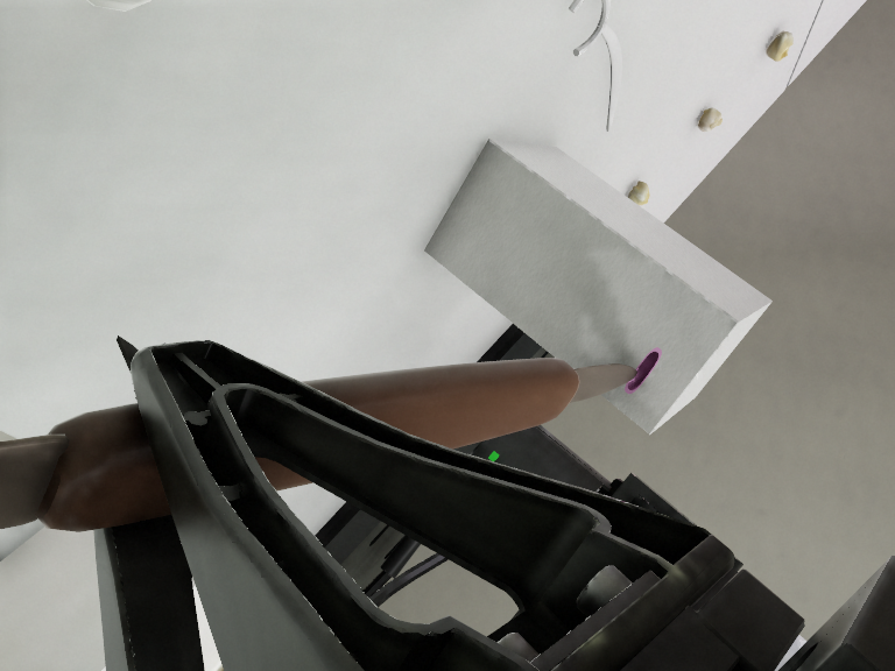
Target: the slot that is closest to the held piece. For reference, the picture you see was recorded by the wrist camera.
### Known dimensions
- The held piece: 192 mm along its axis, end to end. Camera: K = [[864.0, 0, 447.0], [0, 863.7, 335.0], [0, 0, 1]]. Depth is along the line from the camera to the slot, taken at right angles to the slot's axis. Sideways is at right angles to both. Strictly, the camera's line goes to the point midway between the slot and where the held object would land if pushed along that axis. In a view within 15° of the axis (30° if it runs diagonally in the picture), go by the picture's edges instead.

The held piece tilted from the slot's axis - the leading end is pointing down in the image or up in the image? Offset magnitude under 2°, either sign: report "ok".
down
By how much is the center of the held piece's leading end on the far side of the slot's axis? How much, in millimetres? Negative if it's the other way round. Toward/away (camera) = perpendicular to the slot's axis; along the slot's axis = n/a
2.7
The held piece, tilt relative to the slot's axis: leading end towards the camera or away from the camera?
towards
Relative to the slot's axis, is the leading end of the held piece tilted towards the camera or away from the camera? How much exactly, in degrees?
3.5° towards
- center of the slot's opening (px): [643, 371]
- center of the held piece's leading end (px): [634, 375]
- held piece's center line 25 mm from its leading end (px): [593, 382]
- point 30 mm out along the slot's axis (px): [607, 392]
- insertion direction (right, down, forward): [0.49, -0.14, 0.86]
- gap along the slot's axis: 0.1 mm
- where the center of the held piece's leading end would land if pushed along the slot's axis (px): [634, 375]
